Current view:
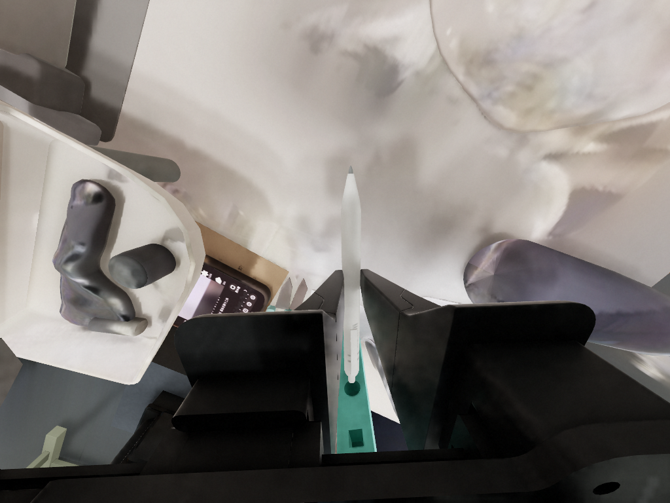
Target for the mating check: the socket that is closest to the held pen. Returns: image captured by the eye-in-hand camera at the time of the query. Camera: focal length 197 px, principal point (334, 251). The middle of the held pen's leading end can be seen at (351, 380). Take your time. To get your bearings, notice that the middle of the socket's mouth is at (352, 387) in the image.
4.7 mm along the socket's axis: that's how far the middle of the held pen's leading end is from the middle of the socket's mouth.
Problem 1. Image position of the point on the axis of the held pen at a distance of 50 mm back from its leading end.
(351, 323)
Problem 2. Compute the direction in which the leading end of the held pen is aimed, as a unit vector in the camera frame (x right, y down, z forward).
[0.03, 0.94, 0.34]
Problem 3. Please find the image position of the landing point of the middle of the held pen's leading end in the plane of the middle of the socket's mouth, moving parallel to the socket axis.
(352, 385)
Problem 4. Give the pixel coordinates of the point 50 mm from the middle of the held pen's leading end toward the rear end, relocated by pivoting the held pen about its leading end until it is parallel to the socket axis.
(337, 323)
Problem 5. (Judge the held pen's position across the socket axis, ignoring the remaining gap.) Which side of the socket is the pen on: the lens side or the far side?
the far side
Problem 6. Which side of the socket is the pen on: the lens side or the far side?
the far side
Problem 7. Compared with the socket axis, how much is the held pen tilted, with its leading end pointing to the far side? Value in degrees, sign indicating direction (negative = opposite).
3
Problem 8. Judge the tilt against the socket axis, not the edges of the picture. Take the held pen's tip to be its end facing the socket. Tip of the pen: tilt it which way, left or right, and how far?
10° to the right
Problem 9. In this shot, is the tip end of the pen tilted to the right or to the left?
It's tilted to the left.
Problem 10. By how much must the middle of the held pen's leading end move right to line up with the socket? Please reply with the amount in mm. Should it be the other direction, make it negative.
-0.8
